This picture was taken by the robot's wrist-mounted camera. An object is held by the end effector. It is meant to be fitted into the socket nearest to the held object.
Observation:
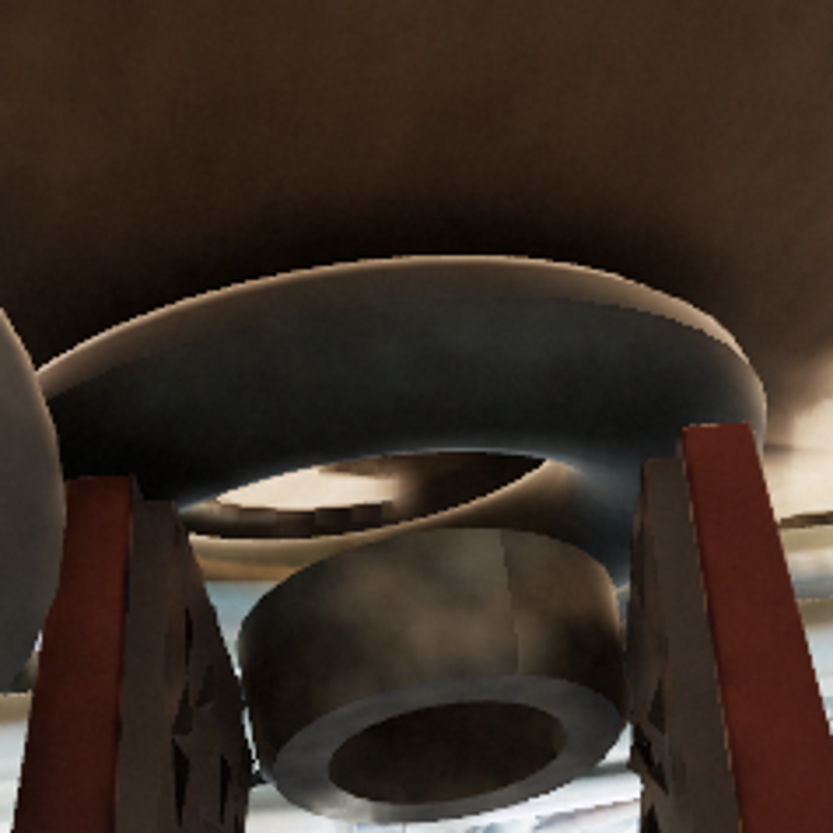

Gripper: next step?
Tilt the object's rear end 11° away from the camera, pivoting on its leading end. Shift the object 3.0 mm left and 2.3 mm away from the camera. Then push it straight in.
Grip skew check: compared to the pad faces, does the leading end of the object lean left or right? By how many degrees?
6° left
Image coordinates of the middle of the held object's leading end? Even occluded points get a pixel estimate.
(426, 629)
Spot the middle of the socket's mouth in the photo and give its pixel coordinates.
(366, 570)
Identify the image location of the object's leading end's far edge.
(437, 709)
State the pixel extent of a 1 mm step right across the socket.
16.0
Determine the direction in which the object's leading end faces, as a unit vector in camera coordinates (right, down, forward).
[-0.13, -0.86, 0.50]
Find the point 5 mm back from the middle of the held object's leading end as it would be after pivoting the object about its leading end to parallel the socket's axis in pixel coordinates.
(440, 709)
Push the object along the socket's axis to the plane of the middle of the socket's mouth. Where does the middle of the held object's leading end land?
(411, 550)
